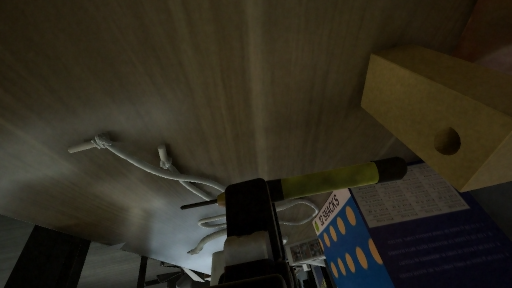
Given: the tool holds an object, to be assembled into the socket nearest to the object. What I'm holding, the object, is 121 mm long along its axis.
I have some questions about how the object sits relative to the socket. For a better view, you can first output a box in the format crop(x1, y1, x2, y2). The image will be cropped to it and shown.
crop(272, 20, 512, 260)
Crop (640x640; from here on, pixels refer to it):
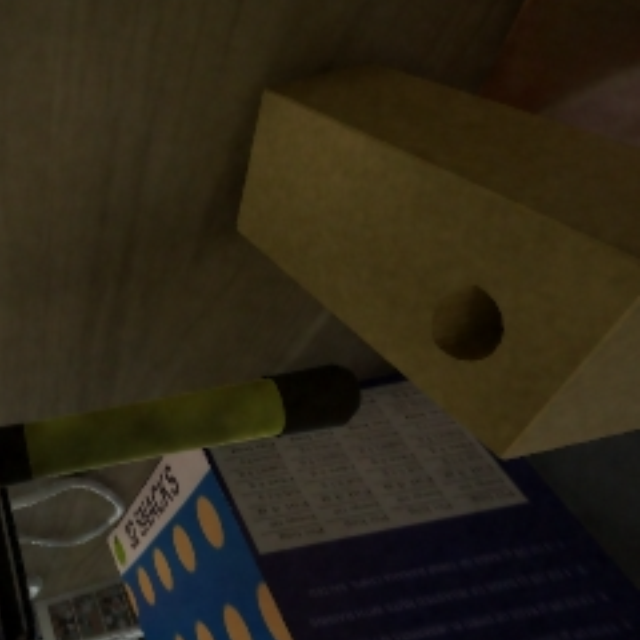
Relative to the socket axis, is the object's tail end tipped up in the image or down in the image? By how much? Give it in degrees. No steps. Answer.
Up, 4°
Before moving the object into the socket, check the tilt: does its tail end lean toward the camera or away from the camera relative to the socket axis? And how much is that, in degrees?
Away, 6°
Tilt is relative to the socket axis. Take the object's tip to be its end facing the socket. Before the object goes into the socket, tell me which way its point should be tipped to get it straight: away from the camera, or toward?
Away
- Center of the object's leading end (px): [347, 392]
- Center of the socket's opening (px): [465, 324]
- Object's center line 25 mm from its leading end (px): [206, 413]
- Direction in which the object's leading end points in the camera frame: [0.98, -0.17, -0.13]
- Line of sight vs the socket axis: 47°
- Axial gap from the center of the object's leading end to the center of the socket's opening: 25 mm
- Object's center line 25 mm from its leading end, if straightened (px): [215, 423]
